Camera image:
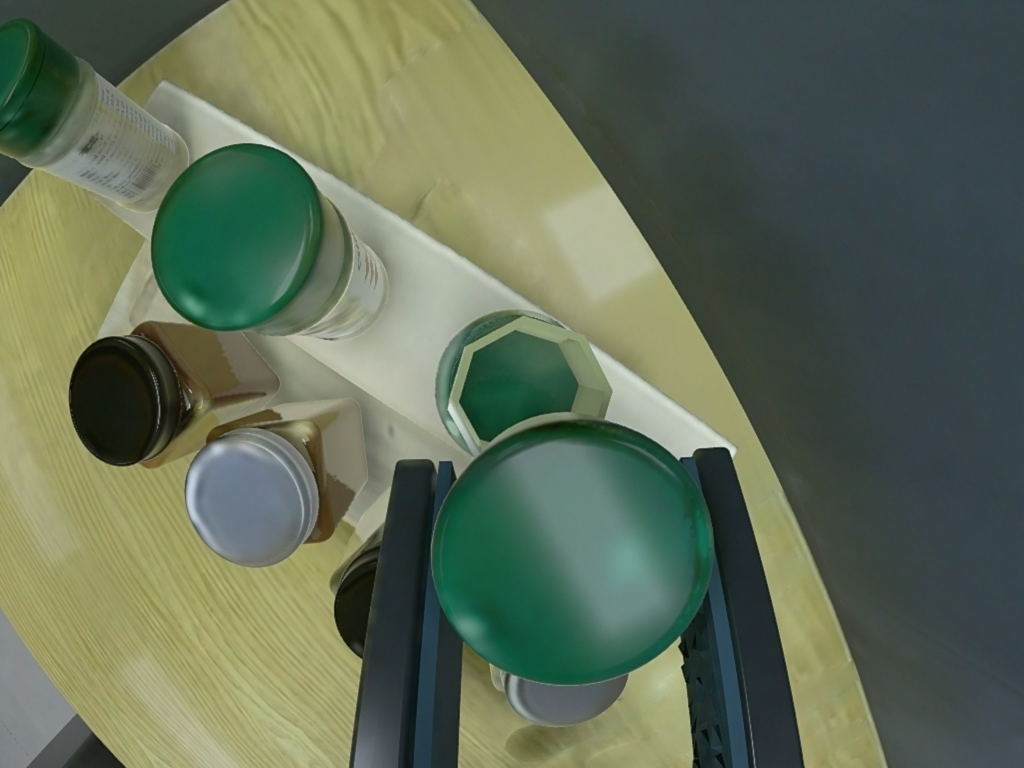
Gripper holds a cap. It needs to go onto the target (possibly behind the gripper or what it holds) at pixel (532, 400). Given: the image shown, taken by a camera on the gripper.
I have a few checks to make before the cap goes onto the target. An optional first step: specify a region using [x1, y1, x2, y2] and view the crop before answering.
[300, 198, 870, 768]
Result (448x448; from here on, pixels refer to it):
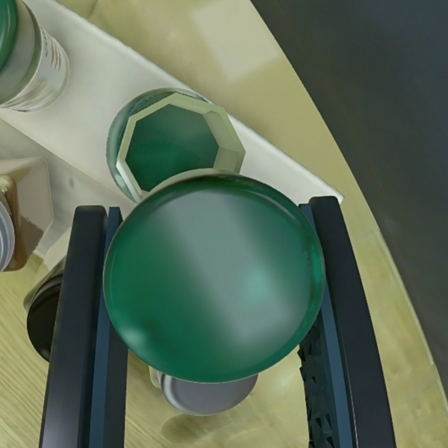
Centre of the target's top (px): (182, 159)
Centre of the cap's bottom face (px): (208, 252)
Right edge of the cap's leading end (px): (290, 249)
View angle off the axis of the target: 10 degrees
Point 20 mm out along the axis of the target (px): (198, 169)
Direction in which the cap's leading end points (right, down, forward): [0.04, 0.00, 1.00]
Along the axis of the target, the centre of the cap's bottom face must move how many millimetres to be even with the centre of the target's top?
Can't tell exactly when looking along the axis: probably 7 to 18 mm. A look from the side would settle it.
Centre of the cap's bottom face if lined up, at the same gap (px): (189, 163)
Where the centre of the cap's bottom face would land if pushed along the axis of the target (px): (199, 238)
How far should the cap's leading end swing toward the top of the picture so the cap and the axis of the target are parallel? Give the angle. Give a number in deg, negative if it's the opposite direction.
+3
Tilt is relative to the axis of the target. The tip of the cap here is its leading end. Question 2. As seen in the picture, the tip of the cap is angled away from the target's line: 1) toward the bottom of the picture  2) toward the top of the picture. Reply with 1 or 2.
1
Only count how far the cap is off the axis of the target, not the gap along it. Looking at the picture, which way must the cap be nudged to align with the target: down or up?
Up
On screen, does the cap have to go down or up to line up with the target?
Up
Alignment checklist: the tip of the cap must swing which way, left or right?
left
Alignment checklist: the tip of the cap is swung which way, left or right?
right
